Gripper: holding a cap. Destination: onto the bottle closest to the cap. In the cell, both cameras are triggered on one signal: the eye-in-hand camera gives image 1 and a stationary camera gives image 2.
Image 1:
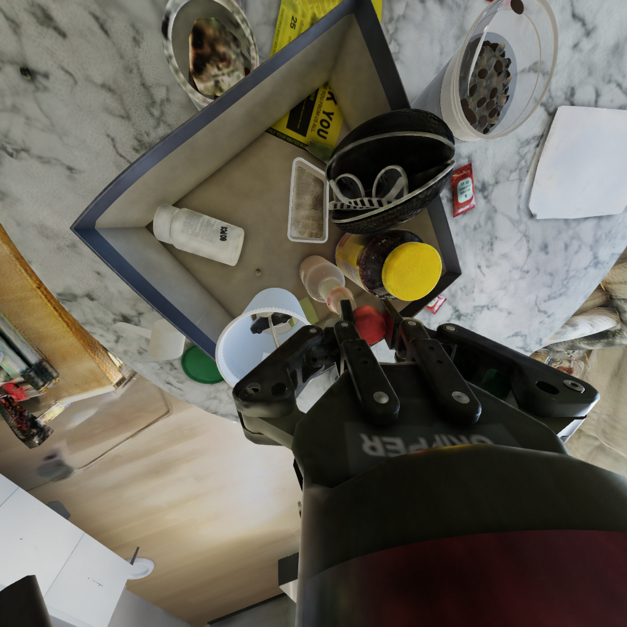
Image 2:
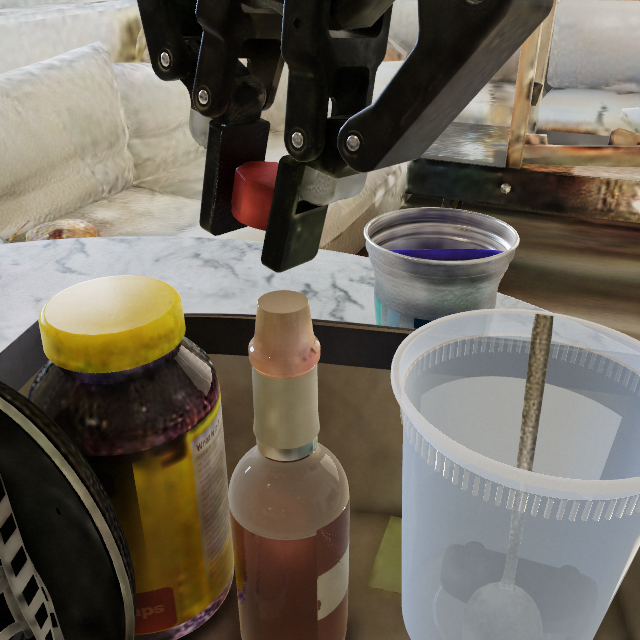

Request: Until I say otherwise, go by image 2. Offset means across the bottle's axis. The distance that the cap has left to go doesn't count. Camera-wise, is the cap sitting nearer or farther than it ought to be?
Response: farther
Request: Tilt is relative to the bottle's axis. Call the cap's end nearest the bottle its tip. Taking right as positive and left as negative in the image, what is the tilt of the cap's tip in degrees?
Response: -10.7°
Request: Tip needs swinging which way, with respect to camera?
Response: Toward the camera.
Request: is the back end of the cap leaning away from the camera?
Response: no
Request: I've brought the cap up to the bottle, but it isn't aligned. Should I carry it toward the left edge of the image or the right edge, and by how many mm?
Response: The right edge, 4 mm
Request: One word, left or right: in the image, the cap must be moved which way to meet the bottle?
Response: right
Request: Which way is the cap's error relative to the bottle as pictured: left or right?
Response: Left
